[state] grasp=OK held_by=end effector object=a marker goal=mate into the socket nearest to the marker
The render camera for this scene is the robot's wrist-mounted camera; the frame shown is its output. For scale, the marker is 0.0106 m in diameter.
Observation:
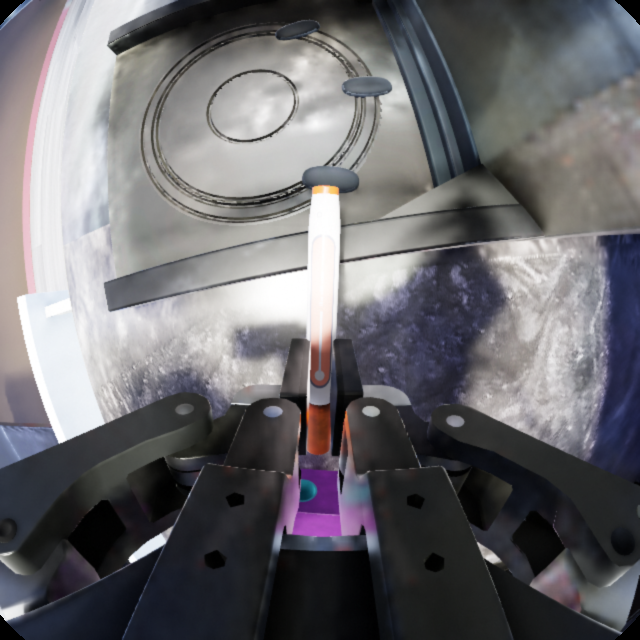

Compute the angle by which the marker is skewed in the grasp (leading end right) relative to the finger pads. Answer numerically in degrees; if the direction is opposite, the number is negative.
0
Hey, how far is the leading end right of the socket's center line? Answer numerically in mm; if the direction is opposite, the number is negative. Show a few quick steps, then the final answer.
Leading end at (317,447), socket at (302,490)
Gap along the axis ≈ 24.8 mm
Pushed straight in, it lands at (317,484)
Its miss has a component of 15.4 px right
Scale that way ≈ 2.21 px/mm
Offset = 15.4 / 2.21 = 7.0 mm
=> 7.0
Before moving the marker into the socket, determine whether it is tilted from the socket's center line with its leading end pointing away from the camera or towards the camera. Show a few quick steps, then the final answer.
Leading end at (317,447)
50 mm back along its center line: (321,331)
If it were straight, that would be at (318,335)
The difference has a component of 4.5 px away from the camera
At about 1.18 px/mm, that's 4.5 / 1.18 = 3.8 mm
Its rear end leans asin(3.8 / 50) = 4° that way, so its leading end points towards the camera
=> Towards
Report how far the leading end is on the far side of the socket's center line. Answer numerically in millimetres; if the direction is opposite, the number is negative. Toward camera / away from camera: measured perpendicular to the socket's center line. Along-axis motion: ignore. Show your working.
Leading end at (317,447), socket at (302,490)
Gap along the axis ≈ 24.8 mm
Pushed straight in, it lands at (317,484)
Its miss has a component of 6.1 px away from the camera
Scale that way ≈ 1.66 px/mm
Offset = 6.1 / 1.66 = 3.7 mm
=> 3.7
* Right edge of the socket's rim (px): (315,490)
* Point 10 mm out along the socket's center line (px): (301,476)
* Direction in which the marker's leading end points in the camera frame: [-0.03, 0.96, 0.28]
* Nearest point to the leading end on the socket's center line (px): (300,453)
